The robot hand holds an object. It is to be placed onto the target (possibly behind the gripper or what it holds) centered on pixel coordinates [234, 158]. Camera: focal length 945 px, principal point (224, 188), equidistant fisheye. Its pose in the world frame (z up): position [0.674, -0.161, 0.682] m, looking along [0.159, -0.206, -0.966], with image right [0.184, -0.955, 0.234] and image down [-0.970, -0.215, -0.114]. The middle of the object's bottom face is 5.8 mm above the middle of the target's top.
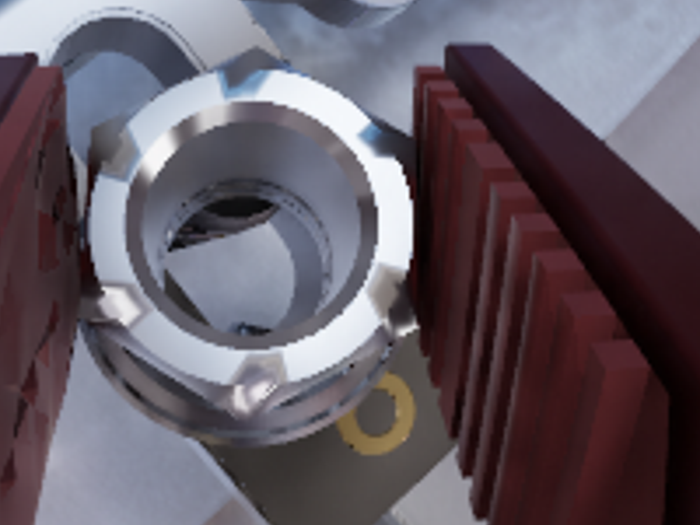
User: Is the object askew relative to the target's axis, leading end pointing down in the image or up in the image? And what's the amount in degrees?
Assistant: Down, 7°
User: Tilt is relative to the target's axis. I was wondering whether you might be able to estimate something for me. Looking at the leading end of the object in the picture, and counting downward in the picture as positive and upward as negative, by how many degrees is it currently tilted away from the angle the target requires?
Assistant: +7°
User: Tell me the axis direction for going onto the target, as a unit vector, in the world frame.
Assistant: [0.00, 0.00, -1.00]
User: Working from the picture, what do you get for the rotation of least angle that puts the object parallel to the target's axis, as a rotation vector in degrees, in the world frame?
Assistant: [14, -4, 0]
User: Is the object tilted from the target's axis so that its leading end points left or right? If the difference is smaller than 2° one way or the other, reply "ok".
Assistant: Right
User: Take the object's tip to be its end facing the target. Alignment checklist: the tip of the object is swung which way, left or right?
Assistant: right
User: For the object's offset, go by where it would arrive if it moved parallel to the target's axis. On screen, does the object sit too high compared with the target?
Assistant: No
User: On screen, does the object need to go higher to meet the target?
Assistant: Yes
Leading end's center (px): (243, 275)
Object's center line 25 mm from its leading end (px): (251, 222)
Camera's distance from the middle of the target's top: 9.6 cm
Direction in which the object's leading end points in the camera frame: [0.00, 0.23, 0.97]
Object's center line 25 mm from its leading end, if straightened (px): (336, 265)
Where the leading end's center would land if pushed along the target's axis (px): (228, 276)
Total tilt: 15°
